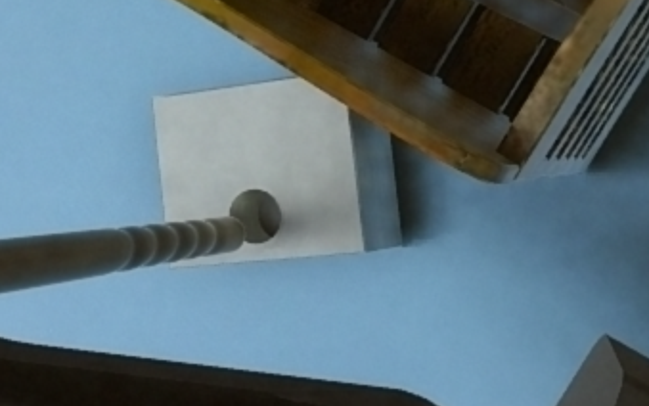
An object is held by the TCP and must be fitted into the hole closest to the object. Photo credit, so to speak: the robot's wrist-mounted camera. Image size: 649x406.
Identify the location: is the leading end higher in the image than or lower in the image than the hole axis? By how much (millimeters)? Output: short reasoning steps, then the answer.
Leading end at (229, 234), hole at (254, 216)
Gap along the axis ≈ 12.2 mm
Pushed straight in, it lands at (247, 232)
Its miss has a component of 15.1 px down in the image
Scale that way ≈ 4.49 px/mm
Offset = 15.1 / 4.49 = 3.4 mm
So: 3.4 mm lower
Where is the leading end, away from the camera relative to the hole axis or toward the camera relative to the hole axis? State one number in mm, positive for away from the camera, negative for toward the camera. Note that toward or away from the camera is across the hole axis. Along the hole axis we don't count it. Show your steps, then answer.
Leading end at (229, 234), hole at (254, 216)
Gap along the axis ≈ 12.2 mm
Pushed straight in, it lands at (247, 232)
Its miss has a component of 8.7 px away from the camera
Scale that way ≈ 4.28 px/mm
Offset = 8.7 / 4.28 = 2.0 mm
So: 2.0
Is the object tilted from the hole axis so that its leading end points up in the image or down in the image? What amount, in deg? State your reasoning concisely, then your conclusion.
Leading end at (229, 234)
50 mm back along its center line: (142, 245)
If it were straight, that would be at (137, 243)
The difference has a component of 2.8 px down in the image
At about 5.5 px/mm, that's 2.8 / 5.5 = 0.5 mm
Its tail end leans asin(0.5 / 50) = 1° that way, so its leading end points up in the image
So: 1° up
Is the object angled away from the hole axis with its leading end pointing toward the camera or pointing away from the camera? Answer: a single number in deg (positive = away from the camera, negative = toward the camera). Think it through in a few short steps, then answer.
Leading end at (229, 234)
50 mm back along its center line: (142, 245)
If it were straight, that would be at (137, 243)
The difference has a component of 4.5 px toward the camera
At about 5.03 px/mm, that's 4.5 / 5.03 = 0.9 mm
Its tail end leans asin(0.9 / 50) = 1° that way, so its leading end points away from the camera
So: 1
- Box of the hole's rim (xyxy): [228, 188, 281, 244]
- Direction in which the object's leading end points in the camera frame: [0.44, 0.04, 0.90]
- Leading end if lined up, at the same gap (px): (236, 217)
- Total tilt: 1°
